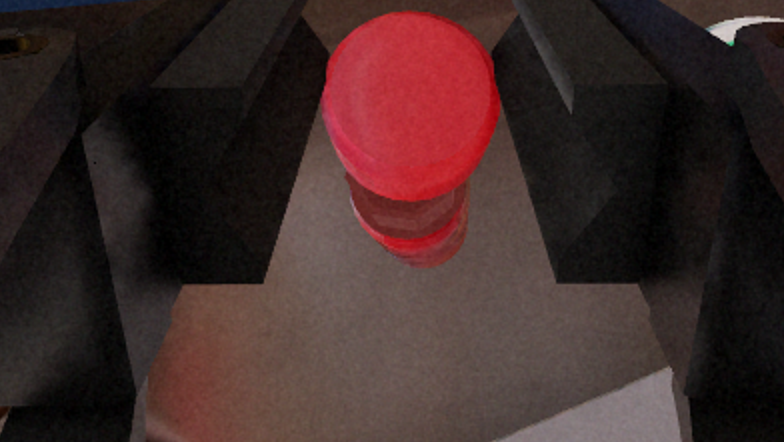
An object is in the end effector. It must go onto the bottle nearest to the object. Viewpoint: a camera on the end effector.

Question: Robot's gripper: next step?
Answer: Tilt the object's top 4° left, pivoting on its lower end. Shift the object 3.1 mm left and 3.7 mm down in the image. Then guide it straight on.
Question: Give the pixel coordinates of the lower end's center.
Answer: (410, 122)
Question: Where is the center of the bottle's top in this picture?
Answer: (401, 163)
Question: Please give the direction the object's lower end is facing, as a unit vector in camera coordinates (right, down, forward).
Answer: [0.01, 0.25, 0.97]
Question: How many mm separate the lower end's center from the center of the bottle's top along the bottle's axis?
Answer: Unclear when looking along the axis: probably 5 to 21 mm. A look from the side would settle it.
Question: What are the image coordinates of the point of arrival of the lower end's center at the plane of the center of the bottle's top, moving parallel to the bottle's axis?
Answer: (416, 146)
